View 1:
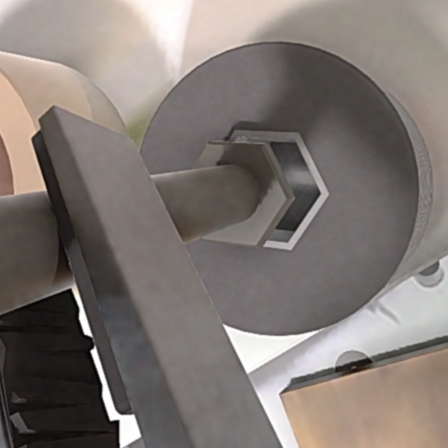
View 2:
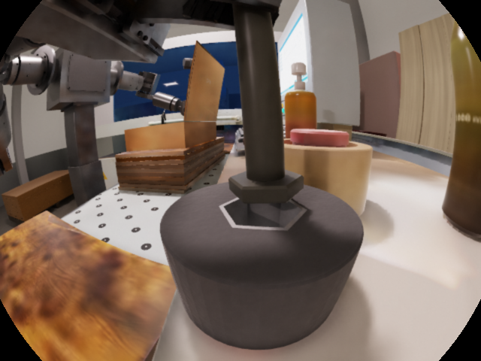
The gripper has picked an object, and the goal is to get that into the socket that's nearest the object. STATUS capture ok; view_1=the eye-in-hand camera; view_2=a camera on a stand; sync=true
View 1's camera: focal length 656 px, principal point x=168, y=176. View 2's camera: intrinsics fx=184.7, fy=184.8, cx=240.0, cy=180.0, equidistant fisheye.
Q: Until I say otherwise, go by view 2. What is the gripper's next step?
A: Swing the object's rear end 3° to the right, pivoting on its leading end. Shift the object 1.4 mm to the left and 4.7 mm toward the viewer. Then slide it straight in.
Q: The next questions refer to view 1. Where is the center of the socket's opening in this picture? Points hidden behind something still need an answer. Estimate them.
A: x=262, y=188
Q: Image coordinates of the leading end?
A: x=239, y=192
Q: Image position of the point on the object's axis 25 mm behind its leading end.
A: x=208, y=199
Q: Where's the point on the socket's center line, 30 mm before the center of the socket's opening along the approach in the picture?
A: x=225, y=190
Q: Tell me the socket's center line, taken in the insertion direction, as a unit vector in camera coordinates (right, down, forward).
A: [0.45, 0.00, 0.89]
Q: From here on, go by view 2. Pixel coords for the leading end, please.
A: x=266, y=190
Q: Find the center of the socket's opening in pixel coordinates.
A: x=262, y=208
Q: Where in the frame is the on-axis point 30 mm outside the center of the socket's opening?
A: x=263, y=139
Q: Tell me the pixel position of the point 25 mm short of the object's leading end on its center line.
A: x=263, y=134
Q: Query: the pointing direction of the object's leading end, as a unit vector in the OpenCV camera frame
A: [0.07, 0.96, 0.28]
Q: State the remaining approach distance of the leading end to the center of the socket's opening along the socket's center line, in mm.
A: 6.6 mm
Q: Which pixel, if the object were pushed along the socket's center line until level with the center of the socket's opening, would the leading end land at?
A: x=265, y=204
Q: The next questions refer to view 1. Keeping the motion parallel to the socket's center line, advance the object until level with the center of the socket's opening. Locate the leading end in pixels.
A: x=247, y=191
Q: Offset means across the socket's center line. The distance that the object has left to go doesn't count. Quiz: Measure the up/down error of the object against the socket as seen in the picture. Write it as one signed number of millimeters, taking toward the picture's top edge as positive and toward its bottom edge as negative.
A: -0.6 mm
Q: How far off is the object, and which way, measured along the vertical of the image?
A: 0.6 mm toward the bottom
